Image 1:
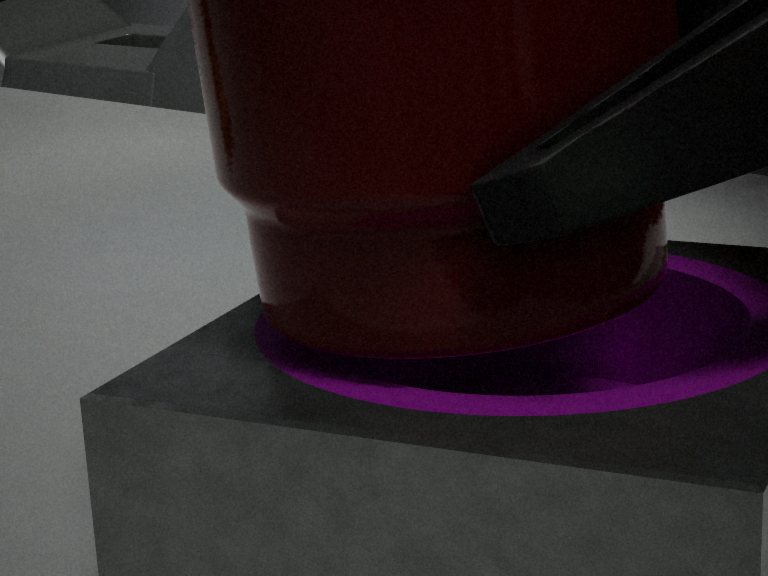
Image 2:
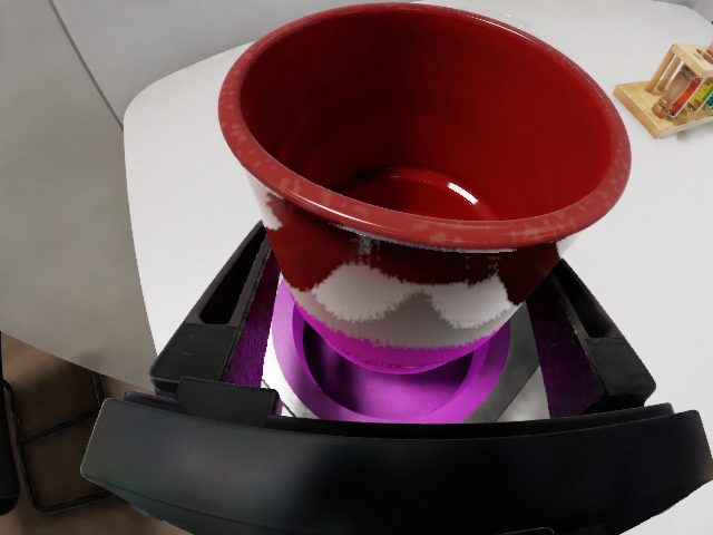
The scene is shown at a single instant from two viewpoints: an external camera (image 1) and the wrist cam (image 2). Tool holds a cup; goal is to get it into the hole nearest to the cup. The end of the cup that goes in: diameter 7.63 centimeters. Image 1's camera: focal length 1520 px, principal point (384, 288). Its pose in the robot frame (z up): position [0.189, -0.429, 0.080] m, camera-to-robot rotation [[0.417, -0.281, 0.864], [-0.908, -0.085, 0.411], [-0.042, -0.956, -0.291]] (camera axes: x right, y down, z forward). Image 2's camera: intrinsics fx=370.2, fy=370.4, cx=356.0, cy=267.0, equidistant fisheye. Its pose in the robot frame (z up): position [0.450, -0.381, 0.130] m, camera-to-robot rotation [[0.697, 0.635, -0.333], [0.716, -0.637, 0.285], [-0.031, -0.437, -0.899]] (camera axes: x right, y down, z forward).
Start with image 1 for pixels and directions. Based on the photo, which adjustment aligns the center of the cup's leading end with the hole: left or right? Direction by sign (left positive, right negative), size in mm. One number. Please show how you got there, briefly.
Leading end at (464, 289), hole at (523, 315)
Gap along the axis ≈ 5.7 mm
Pushed straight in, it lands at (465, 321)
Its miss has a component of 58.6 px left
Scale that way ≈ 5.81 px/mm
Offset = 58.6 / 5.81 = 10.1 mm
So: -10.1
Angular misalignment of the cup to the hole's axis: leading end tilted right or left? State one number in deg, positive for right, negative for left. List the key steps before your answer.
Leading end at (464, 289)
30 mm back along its center line: (444, 117)
If it were straight, that would be at (459, 116)
The difference has a component of 14.9 px left
At about 6.06 px/mm, that's 14.9 / 6.06 = 2.5 mm
Its upper end leans asin(2.5 / 30) = 5° that way, so its leading end points right
So: 5
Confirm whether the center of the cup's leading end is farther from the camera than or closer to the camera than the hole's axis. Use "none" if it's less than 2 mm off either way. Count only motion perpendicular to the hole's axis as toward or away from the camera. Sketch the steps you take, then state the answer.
Image 1: leading end at (464, 289), hole at (523, 315)
Image 2: leading end at (397, 285), hole at (393, 316)
Let g be the gap along the axis, d the offset away from image 1's camera, and s the offset to the right in image 1
s ≈ -10.1 mm
In image 1 it looks 4.5 mm out along the axis: 0.95 g + 0.31 d + 0.01 s = 4.5
In image 2 it looks -0.6 mm across the axis (right is positive): 0.98 d - 0.21 s = -0.6
Solving: g = 5.7 mm, d = -2.8 mm
So: closer
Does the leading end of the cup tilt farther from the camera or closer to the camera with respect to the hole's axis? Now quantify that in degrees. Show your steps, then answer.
Leading end at (464, 289)
30 mm back along its center line: (444, 117)
If it were straight, that would be at (459, 116)
The difference has a component of 0.4 px closer to the camera
At about 1.13 px/mm, that's 0.4 / 1.13 = 0.4 mm
Its upper end leans asin(0.4 / 30) = 1° that way, so its leading end points farther from the camera
So: farther, 1°
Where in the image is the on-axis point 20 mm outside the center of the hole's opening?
(521, 203)
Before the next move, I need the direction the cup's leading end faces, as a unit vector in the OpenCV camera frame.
[0.12, 0.95, 0.29]
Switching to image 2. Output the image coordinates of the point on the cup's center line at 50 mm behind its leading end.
(414, 196)
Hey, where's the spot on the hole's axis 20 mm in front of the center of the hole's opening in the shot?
(397, 297)
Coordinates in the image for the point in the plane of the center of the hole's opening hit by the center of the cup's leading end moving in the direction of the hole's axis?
(396, 291)
